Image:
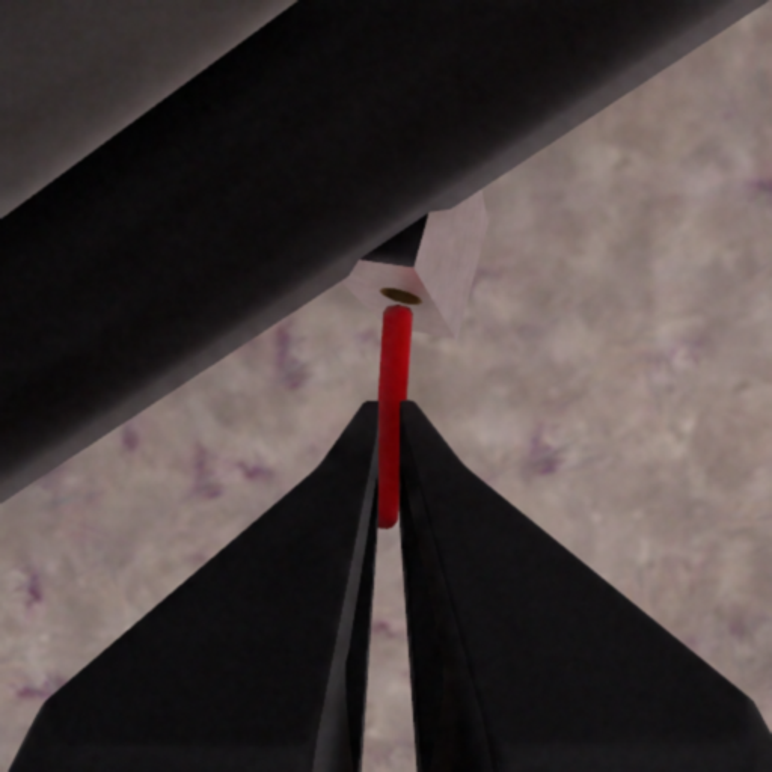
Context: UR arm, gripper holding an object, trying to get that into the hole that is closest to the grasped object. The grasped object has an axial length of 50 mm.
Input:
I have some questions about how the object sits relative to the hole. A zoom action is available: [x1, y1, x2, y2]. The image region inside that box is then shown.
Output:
[270, 240, 490, 460]
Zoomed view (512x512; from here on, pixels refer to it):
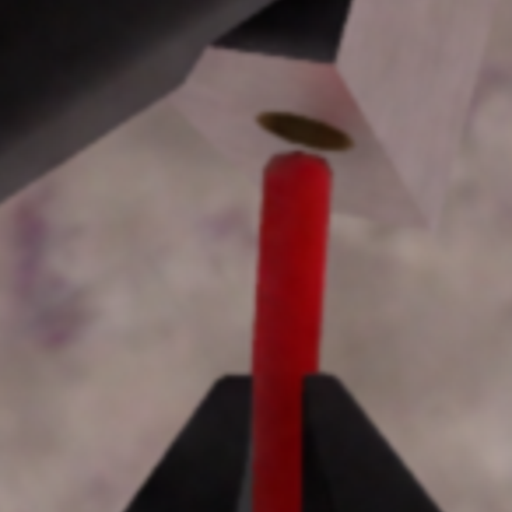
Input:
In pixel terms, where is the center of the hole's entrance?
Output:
[304, 132]
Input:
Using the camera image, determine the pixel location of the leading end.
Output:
[299, 150]
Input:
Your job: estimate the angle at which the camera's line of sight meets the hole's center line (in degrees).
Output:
73
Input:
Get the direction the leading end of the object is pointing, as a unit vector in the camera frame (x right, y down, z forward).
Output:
[0.06, -0.99, -0.15]
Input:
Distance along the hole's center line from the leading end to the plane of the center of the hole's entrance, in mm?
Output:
2.6 mm
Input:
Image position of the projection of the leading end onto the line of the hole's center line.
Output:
[297, 158]
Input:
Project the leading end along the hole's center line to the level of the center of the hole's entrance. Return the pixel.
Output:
[307, 123]
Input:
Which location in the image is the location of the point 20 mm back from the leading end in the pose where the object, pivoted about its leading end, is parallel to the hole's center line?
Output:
[239, 363]
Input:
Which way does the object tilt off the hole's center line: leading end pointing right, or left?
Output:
Left
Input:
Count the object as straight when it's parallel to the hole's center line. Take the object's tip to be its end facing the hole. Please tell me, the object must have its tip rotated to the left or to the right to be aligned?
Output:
To the right.
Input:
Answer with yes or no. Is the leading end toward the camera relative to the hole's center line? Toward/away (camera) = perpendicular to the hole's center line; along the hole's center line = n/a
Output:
Yes
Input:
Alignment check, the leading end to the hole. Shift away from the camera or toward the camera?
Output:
Away
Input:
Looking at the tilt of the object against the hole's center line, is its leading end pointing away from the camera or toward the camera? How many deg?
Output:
15° toward
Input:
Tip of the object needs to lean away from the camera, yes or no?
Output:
Yes
